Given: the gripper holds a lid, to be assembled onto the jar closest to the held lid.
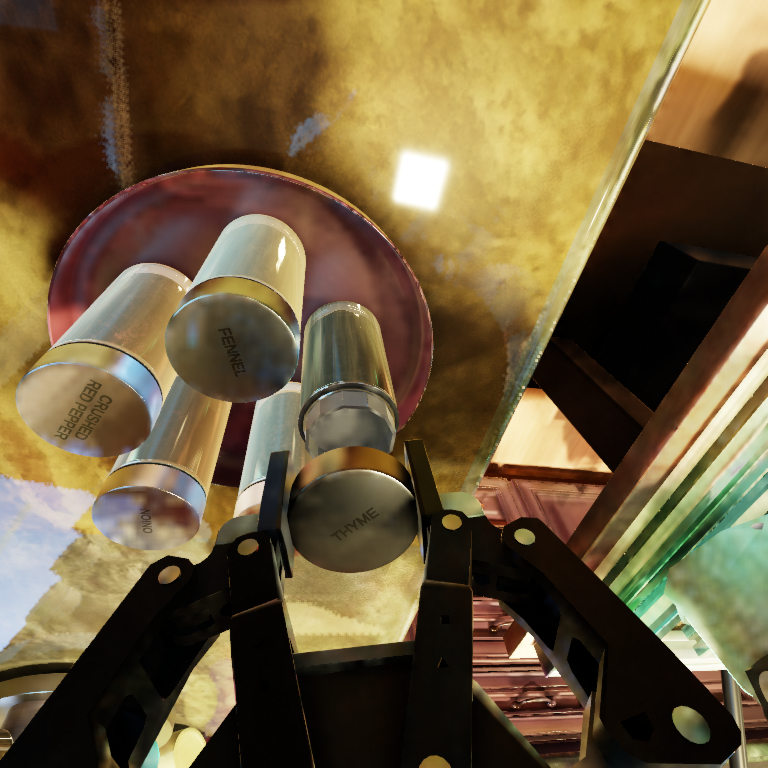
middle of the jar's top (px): (350, 440)
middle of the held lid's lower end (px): (353, 498)
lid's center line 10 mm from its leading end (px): (354, 518)
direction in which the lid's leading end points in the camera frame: [-0.11, -0.41, 0.90]
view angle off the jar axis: 43°
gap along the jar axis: 32.2 mm
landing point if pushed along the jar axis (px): (348, 436)
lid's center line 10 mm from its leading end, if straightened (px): (354, 522)
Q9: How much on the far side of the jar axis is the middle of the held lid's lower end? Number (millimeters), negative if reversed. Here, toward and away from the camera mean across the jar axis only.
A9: -2.5
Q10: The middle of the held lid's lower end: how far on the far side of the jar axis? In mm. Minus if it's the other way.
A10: -2.5
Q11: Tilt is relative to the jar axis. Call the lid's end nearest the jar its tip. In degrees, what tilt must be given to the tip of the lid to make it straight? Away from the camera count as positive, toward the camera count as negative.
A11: -11°
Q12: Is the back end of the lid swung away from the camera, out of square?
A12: No
